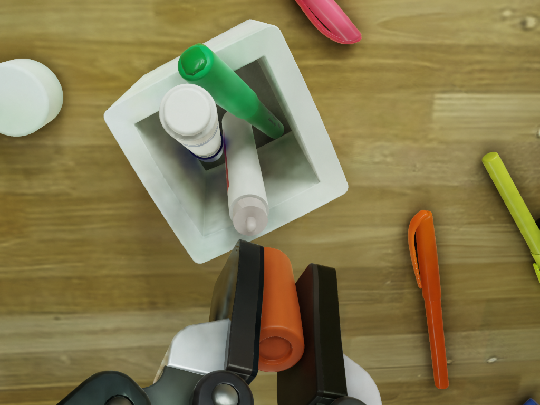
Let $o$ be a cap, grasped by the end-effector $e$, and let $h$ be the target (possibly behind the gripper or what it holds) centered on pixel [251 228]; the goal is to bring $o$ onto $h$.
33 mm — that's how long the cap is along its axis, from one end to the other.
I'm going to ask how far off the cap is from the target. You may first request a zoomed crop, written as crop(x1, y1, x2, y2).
crop(200, 200, 350, 350)
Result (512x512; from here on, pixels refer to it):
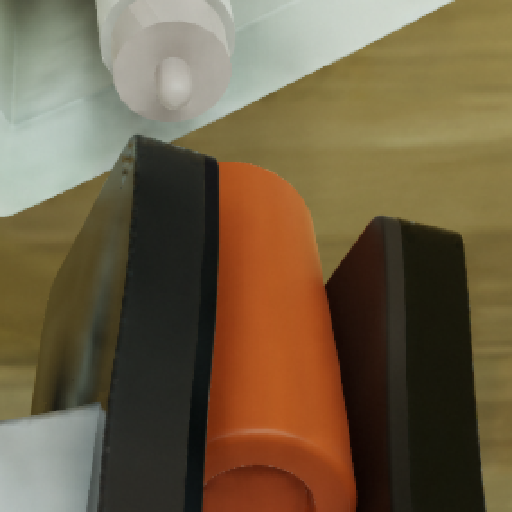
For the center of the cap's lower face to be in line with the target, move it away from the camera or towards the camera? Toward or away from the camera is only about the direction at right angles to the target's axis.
towards
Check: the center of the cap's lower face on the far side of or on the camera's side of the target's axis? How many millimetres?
3.0 mm to the far side
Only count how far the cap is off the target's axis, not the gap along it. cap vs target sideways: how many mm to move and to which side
2.0 mm, left
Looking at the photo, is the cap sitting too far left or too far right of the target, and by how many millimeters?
Too far right, 2.0 mm
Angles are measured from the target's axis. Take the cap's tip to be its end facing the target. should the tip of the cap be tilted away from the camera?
yes
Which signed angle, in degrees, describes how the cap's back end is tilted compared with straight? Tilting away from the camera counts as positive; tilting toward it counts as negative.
+6°
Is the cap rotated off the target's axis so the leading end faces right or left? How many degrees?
2° right
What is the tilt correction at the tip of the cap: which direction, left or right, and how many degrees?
Left, 2°
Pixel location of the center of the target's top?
x=176, y=97
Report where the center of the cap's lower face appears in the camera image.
x=221, y=237
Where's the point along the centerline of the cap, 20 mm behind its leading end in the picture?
x=238, y=391
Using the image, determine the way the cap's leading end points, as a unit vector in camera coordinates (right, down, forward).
[-0.07, -0.46, 0.88]
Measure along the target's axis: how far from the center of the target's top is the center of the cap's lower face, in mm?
23.6 mm
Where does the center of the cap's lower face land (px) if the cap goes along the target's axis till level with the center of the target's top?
x=200, y=121
